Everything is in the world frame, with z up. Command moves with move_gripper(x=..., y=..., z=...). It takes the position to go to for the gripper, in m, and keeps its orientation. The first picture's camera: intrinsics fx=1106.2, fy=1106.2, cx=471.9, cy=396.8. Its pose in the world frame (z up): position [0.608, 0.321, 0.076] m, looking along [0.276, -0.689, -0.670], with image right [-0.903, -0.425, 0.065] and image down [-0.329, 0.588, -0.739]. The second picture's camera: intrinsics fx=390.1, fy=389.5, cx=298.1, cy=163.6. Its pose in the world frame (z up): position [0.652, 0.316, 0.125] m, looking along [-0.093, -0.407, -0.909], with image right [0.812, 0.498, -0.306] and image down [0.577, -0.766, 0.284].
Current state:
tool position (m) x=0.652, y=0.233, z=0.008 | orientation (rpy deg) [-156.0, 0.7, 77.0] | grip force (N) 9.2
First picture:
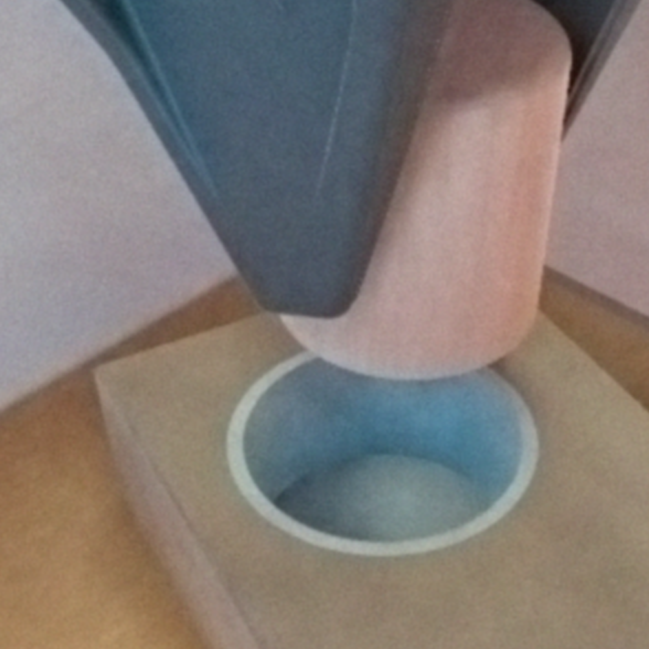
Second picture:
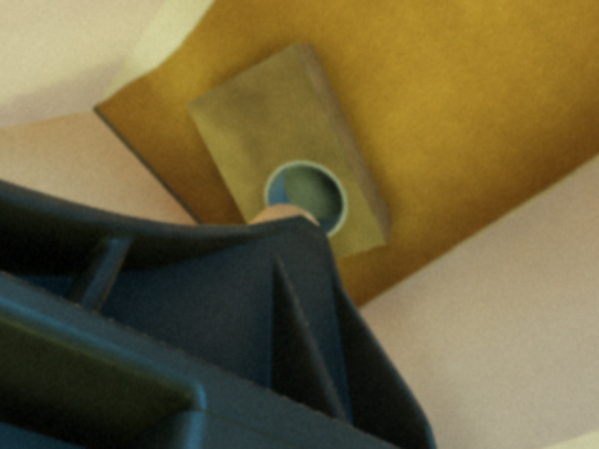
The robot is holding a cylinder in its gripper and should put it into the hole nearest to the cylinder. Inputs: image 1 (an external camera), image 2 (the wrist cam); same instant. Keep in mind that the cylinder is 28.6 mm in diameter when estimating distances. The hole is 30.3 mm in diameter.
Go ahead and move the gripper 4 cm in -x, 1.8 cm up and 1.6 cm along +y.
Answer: move_gripper(x=0.612, y=0.249, z=0.026)
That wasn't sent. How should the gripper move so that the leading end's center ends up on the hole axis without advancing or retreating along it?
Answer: move_gripper(x=0.649, y=0.244, z=0.008)
